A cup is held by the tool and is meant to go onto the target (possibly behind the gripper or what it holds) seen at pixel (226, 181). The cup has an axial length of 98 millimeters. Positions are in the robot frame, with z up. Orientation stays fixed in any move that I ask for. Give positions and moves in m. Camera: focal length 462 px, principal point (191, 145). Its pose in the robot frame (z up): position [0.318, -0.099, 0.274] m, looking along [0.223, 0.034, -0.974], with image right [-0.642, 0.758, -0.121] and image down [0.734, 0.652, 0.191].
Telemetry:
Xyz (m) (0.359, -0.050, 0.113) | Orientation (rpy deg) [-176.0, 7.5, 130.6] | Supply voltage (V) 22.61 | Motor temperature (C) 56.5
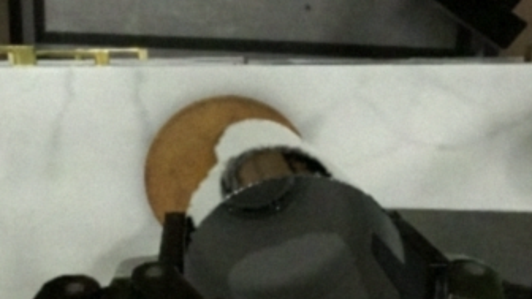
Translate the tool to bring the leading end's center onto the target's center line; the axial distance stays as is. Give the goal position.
(0.380, -0.050, 0.113)
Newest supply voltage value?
22.61 V
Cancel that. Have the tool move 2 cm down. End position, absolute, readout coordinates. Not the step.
(0.359, -0.050, 0.093)
